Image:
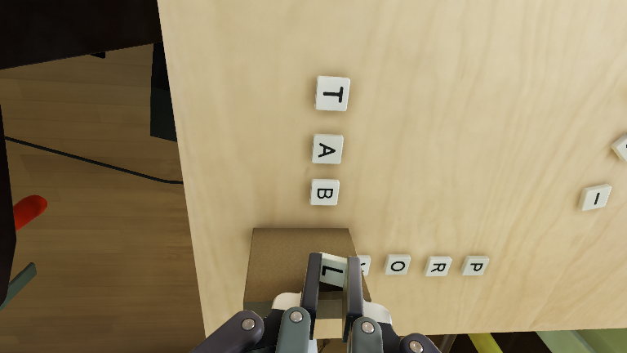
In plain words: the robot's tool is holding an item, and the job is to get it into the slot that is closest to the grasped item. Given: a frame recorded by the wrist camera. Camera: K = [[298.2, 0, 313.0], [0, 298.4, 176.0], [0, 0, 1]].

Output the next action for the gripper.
Twist the item 20° counterclockwise, as seen from its tail end. Then slide it straight in.
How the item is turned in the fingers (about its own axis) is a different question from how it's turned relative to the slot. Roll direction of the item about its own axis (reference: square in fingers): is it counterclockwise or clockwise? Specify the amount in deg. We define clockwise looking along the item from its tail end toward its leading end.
clockwise, 9°
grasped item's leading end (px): (331, 282)
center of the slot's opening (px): (327, 284)
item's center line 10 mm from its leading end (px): (333, 269)
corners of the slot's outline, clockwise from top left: (306, 279), (346, 278), (349, 290), (307, 291)
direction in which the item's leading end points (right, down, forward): [-0.07, 0.87, 0.48]
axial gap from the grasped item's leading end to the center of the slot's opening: 0.27 cm
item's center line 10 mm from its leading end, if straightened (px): (333, 269)
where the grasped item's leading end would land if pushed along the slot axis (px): (330, 285)
